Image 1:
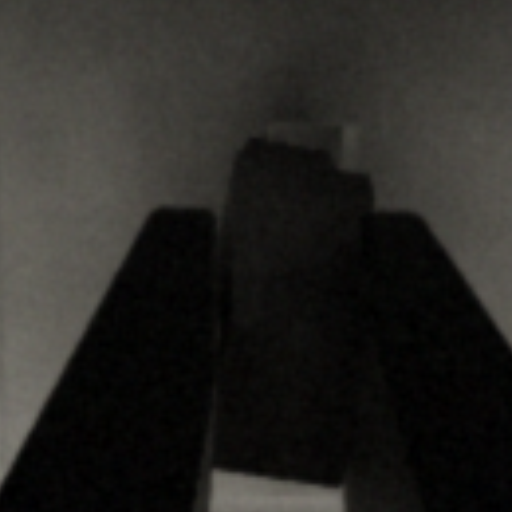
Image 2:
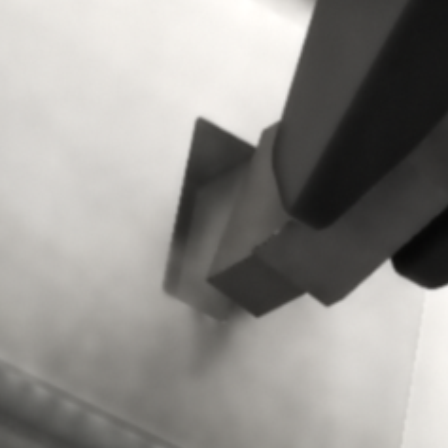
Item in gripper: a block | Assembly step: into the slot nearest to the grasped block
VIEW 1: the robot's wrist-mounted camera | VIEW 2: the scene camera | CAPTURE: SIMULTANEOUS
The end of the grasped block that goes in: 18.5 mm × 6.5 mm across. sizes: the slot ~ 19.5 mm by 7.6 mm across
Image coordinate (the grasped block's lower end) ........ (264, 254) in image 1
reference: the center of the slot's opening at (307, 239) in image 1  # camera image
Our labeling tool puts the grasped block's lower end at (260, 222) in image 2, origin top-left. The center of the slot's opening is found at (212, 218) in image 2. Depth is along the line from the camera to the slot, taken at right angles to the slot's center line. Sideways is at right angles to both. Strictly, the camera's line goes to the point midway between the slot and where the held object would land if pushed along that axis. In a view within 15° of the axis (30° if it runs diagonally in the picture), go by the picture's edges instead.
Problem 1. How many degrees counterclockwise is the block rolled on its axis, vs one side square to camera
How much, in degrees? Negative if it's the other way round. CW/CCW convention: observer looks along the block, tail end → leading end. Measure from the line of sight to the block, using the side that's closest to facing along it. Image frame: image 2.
+32
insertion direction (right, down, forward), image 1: [-0.03, -0.30, 0.95]
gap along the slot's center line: 2.8 mm
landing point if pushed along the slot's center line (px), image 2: (243, 232)
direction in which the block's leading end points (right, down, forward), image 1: [-0.03, -0.28, 0.96]
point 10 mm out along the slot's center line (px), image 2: (275, 182)
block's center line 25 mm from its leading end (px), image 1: (285, 404)

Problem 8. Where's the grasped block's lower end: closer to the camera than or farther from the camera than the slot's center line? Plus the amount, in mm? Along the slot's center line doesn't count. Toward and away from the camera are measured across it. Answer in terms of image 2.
farther, 2.6 mm
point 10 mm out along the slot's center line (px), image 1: (318, 288)
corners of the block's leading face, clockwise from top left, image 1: (247, 135), (330, 151), (279, 363), (201, 350)

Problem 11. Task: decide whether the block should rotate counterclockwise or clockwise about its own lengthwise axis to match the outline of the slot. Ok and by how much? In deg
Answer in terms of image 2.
counterclockwise, 9°
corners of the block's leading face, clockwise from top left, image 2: (263, 129), (314, 167), (257, 318), (204, 280)
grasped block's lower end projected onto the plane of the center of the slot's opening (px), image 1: (262, 241)

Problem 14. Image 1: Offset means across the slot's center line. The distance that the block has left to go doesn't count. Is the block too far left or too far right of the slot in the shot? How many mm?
Left, 3.6 mm

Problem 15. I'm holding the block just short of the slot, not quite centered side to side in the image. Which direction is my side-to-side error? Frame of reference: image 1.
Leftward.
